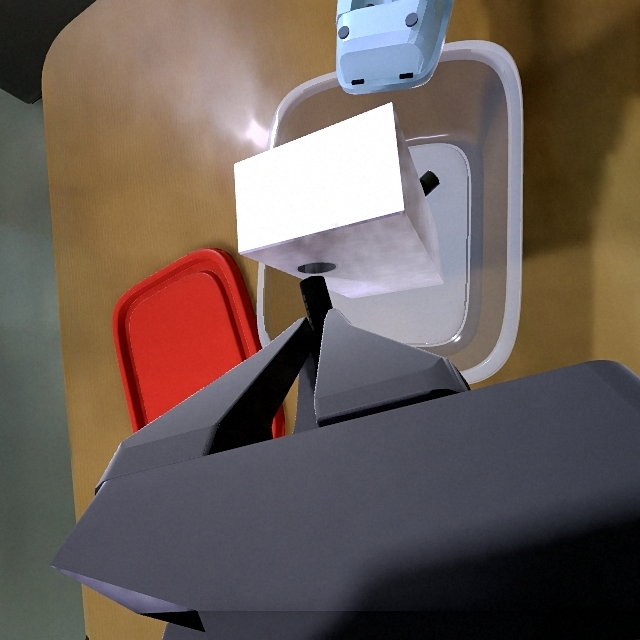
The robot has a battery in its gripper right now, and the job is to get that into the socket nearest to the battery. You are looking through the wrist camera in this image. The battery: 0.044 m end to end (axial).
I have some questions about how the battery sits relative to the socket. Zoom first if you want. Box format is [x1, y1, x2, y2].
[270, 240, 370, 340]
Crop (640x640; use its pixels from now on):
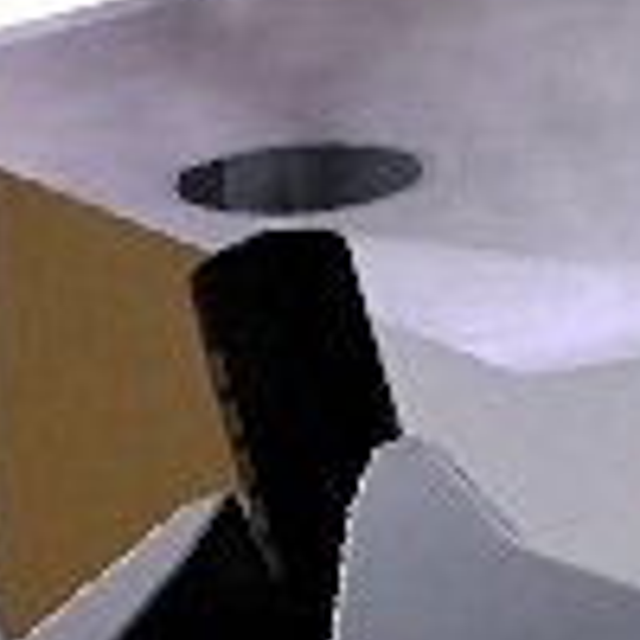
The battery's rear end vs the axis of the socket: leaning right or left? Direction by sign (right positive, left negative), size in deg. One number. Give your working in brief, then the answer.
Leading end at (259, 240)
10 mm back along its center line: (303, 393)
If it were straight, that would be at (272, 402)
The difference has a component of 31.6 px right
At about 16.67 px/mm, that's 31.6 / 16.67 = 1.9 mm
Its rear end leans asin(1.9 / 10) = 11° that way, so its leading end points left
Answer: 11
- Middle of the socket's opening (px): (297, 181)
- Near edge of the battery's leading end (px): (255, 212)
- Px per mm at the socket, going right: 16.5
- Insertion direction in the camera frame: [-0.08, -0.99, 0.12]
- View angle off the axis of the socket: 74°
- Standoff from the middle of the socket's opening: 3.3 mm
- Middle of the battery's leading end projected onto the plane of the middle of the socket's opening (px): (255, 188)
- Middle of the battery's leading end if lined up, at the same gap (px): (301, 234)
